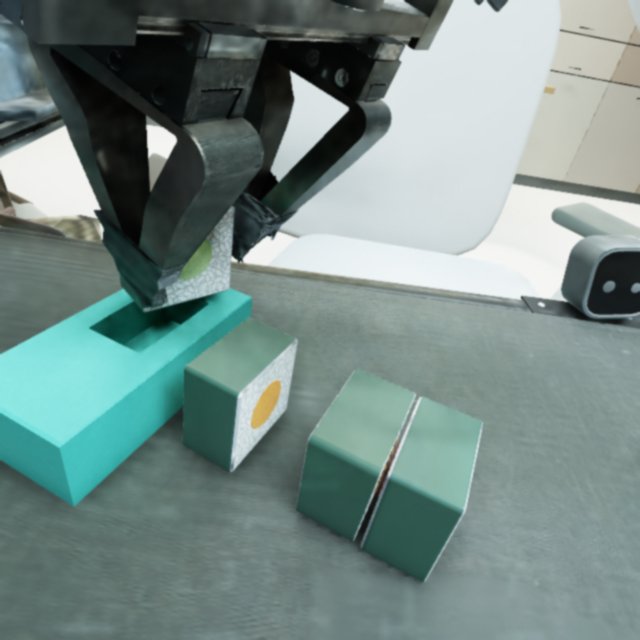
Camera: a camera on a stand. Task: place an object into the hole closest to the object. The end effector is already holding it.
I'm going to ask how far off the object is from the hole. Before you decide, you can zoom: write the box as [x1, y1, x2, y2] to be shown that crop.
[30, 120, 330, 420]
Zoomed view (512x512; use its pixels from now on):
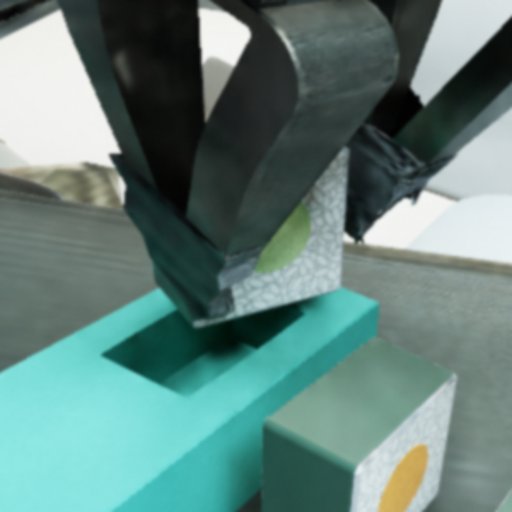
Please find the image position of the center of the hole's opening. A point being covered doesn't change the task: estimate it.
x=209, y=333
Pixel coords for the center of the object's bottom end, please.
x=250, y=287
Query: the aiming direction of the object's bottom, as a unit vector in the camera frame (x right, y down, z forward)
[-0.17, 0.81, 0.56]
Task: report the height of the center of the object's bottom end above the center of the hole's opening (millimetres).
5 mm
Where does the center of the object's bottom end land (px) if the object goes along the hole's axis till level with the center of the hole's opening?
x=251, y=305
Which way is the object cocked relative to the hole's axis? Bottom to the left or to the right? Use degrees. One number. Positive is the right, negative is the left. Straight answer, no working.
-1
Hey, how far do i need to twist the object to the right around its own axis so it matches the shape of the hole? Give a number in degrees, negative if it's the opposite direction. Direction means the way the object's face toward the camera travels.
+23
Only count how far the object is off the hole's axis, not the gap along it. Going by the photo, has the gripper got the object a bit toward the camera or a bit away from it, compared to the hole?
A bit away from the camera, 11 mm.
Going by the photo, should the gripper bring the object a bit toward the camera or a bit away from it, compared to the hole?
A bit toward the camera, 11 mm.
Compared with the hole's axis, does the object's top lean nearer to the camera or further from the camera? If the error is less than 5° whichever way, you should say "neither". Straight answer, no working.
neither
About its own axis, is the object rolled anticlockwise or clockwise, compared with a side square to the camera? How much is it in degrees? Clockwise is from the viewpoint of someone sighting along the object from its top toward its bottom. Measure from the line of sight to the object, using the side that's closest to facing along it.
anticlockwise, 27°
